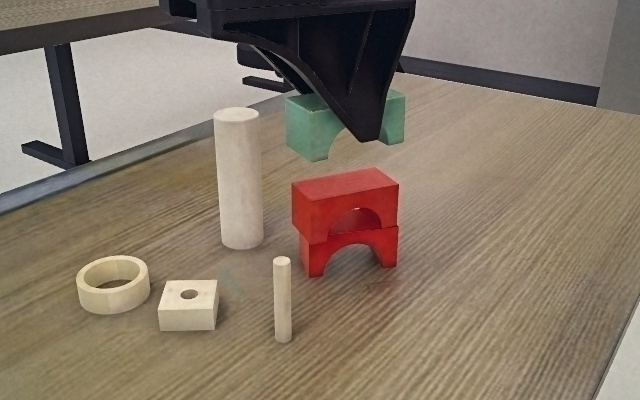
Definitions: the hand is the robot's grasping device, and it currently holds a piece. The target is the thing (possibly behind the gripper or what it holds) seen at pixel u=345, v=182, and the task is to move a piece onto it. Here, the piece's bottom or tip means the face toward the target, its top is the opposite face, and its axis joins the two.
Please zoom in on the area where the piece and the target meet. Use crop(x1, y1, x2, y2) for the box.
crop(250, 80, 440, 270)
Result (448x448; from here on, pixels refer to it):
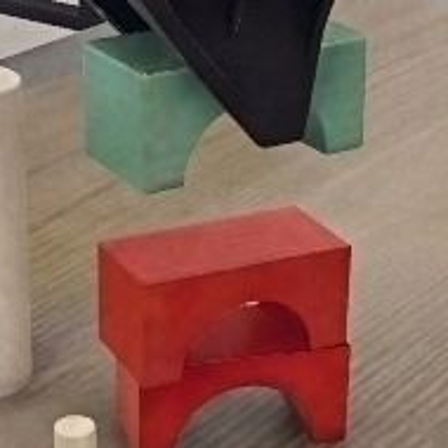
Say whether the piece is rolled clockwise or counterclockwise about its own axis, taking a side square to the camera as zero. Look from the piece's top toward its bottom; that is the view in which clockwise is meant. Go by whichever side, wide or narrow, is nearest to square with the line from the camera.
Counterclockwise
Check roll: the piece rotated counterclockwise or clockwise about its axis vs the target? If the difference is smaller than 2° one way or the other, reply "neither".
Counterclockwise
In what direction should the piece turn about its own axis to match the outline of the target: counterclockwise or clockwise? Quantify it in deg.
4° clockwise
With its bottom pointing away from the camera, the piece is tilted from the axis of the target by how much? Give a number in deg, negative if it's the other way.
0
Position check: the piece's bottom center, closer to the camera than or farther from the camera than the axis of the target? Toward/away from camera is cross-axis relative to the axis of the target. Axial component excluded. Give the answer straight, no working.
Closer
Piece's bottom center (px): (225, 151)
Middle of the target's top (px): (225, 242)
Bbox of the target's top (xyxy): [95, 203, 355, 287]
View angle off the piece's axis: 69°
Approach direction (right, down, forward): [-0.01, 0.90, 0.44]
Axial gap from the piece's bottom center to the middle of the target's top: 0.0298 m
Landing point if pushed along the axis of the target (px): (221, 264)
